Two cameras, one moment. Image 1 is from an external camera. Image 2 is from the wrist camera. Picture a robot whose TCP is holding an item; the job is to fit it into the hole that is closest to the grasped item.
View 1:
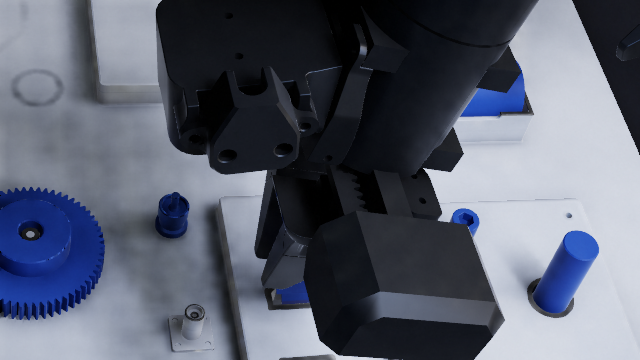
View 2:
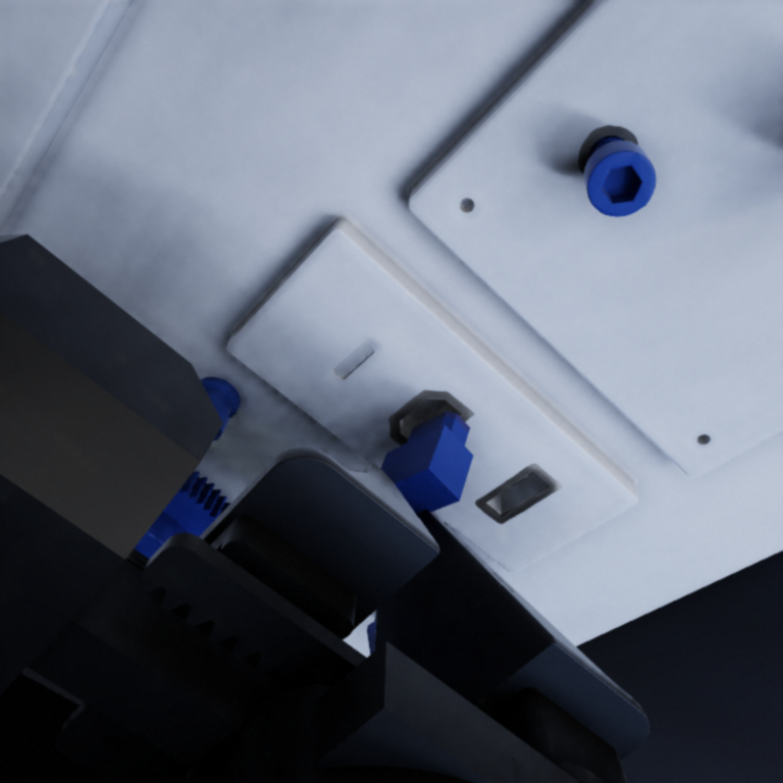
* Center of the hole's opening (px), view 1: [292, 294]
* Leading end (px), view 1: [300, 295]
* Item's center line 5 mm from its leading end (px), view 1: [300, 288]
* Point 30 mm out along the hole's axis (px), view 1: [304, 253]
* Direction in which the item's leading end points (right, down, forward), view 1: [-0.01, 0.65, 0.76]
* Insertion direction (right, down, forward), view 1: [-0.18, 0.63, 0.76]
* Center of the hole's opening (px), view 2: [425, 421]
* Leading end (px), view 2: [438, 429]
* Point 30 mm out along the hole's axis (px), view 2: [413, 493]
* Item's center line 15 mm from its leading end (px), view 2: [425, 466]
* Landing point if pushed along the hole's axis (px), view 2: [439, 422]
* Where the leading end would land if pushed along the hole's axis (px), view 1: [299, 299]
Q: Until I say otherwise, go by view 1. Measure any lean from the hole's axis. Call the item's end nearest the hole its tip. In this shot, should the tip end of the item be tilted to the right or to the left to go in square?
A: It should be tilted to the left.
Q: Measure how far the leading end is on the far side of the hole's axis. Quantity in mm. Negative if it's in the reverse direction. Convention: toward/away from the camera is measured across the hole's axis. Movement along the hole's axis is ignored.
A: -1.7
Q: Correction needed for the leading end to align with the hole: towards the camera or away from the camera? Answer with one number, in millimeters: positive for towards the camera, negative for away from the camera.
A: -1.7
